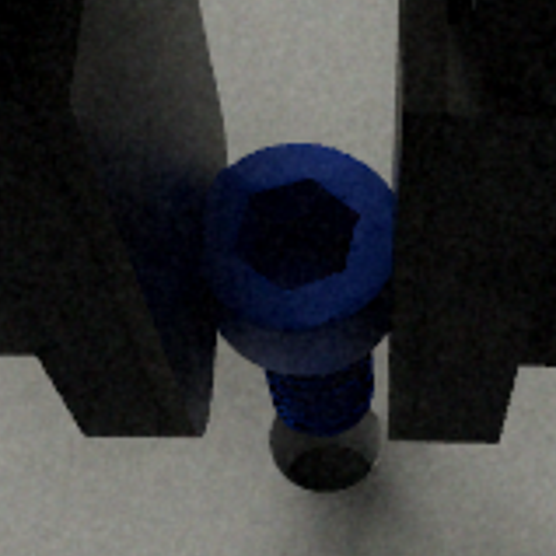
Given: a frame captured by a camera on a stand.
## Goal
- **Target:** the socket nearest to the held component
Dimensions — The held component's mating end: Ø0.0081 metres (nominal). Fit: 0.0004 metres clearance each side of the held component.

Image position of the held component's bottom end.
[322, 389]

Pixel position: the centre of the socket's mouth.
[326, 438]

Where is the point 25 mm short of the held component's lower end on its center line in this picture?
[300, 254]

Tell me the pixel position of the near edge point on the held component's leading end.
[327, 439]

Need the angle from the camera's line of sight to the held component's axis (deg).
20°

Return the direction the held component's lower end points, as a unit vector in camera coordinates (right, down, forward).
[-0.04, 0.35, 0.93]

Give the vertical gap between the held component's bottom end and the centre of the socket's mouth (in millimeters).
5.8 mm

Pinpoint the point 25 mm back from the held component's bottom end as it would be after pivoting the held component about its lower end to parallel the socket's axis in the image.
[310, 237]

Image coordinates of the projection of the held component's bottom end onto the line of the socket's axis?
[324, 413]

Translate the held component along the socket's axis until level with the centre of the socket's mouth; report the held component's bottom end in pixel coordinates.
[325, 416]

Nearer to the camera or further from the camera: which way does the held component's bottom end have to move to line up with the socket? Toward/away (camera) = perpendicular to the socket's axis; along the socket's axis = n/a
Nearer

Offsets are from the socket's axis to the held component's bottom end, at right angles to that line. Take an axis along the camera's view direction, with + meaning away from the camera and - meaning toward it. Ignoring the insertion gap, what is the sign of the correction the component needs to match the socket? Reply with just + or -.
-

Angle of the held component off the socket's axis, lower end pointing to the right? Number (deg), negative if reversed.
2

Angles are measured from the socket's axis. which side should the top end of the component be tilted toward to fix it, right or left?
right

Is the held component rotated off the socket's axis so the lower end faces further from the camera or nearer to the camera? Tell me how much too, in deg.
Further, 3°
